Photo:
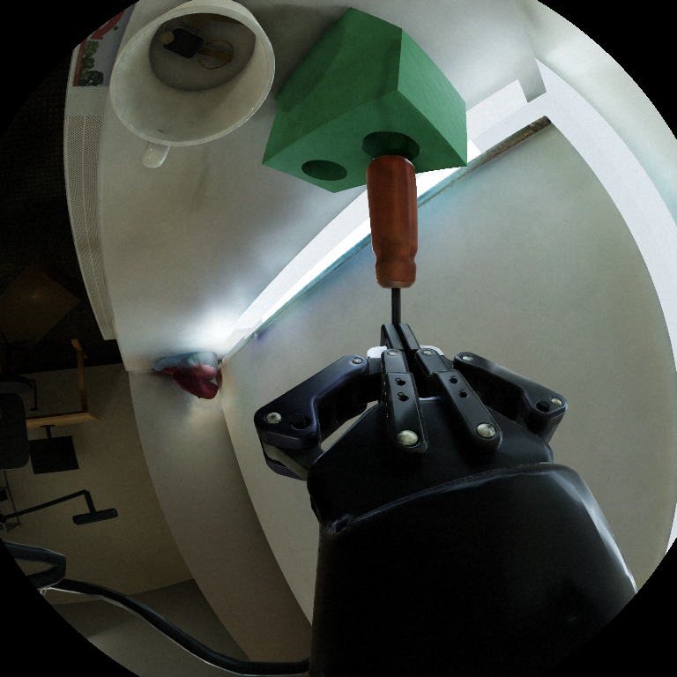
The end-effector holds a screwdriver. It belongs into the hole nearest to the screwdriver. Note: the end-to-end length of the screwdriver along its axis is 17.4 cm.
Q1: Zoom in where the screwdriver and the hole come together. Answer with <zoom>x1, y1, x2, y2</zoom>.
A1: <zoom>220, 90, 520, 390</zoom>
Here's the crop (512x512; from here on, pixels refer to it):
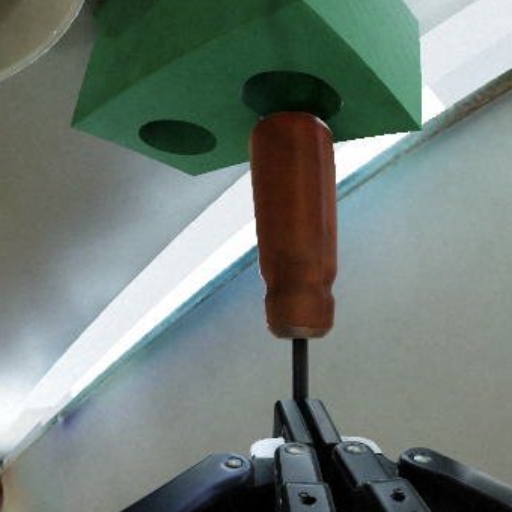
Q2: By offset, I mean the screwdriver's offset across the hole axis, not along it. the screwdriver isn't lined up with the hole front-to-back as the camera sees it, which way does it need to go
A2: forward, toward the camera
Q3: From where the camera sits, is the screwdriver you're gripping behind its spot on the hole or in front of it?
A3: Behind
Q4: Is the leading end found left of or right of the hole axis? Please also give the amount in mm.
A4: Right, 0.9 mm
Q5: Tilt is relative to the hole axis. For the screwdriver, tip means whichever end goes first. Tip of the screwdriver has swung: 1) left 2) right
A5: 1
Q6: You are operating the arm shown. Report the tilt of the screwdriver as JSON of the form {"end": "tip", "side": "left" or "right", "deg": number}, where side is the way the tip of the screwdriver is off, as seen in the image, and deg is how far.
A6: {"end": "tip", "side": "left", "deg": 9.2}
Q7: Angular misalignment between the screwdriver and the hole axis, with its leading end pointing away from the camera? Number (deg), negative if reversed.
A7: +0.9
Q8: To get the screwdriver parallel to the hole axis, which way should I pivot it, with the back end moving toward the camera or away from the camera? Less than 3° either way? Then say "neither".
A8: neither
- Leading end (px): (289, 128)
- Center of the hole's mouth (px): (290, 99)
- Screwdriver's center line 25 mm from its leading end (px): (293, 182)
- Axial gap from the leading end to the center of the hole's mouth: 4.2 mm
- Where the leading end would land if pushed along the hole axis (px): (290, 120)
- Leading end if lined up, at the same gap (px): (289, 108)
